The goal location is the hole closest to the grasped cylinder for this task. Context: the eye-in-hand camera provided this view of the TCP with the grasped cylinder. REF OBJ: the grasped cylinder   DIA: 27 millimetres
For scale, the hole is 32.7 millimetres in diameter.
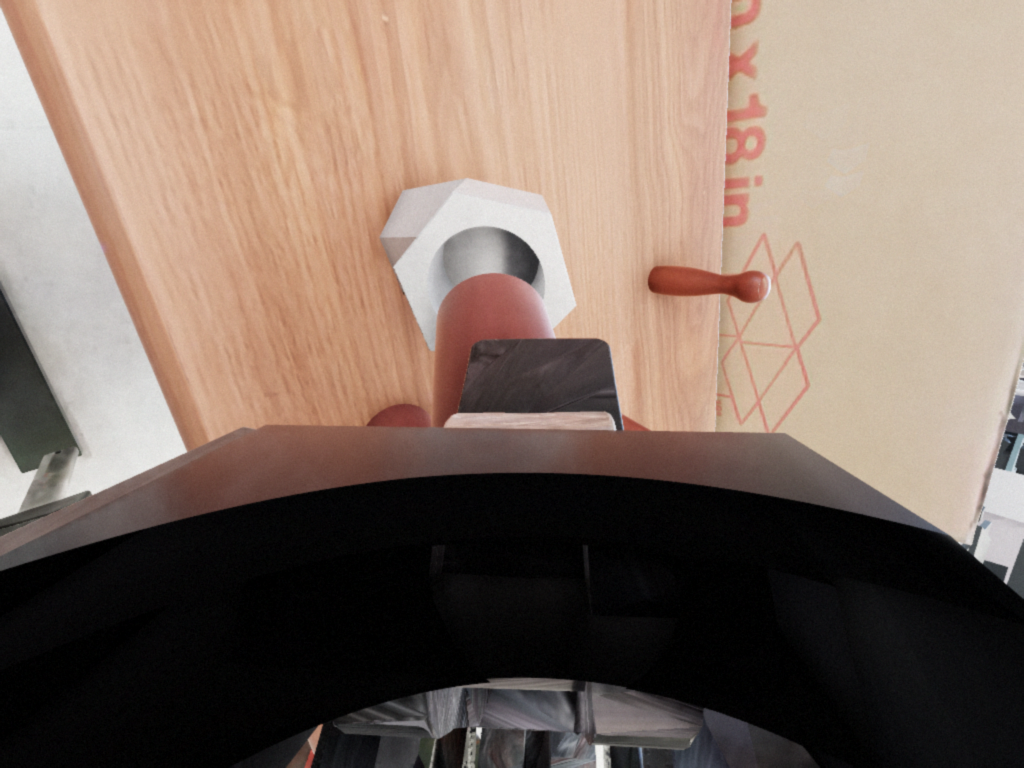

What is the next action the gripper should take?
Swing the grasped cylinder's back end 7 degrees left and 9 degrees to the near side, pivoting on its leading end. Shift the grasped cylinder 3 mm left and 3 mm to the near side. Then guide it straight in.
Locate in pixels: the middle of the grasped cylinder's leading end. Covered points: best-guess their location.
[492, 324]
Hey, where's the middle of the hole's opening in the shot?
[486, 287]
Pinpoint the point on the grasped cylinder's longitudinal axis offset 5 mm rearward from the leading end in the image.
[494, 334]
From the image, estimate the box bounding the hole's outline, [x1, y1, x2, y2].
[427, 226, 545, 342]
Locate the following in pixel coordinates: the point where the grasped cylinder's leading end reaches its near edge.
[501, 272]
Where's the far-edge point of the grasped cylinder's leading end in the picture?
[484, 369]
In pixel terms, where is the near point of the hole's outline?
[494, 226]
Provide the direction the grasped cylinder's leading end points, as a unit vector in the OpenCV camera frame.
[-0.10, -0.60, 0.79]
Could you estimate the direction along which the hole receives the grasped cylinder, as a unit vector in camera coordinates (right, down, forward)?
[0.00, -0.46, 0.89]
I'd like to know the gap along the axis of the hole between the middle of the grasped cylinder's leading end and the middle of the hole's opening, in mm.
20 mm
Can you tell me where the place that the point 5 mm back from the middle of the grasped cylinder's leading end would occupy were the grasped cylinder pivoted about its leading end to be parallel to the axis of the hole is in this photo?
[491, 331]
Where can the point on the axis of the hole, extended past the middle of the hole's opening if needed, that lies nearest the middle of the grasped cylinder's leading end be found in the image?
[482, 311]
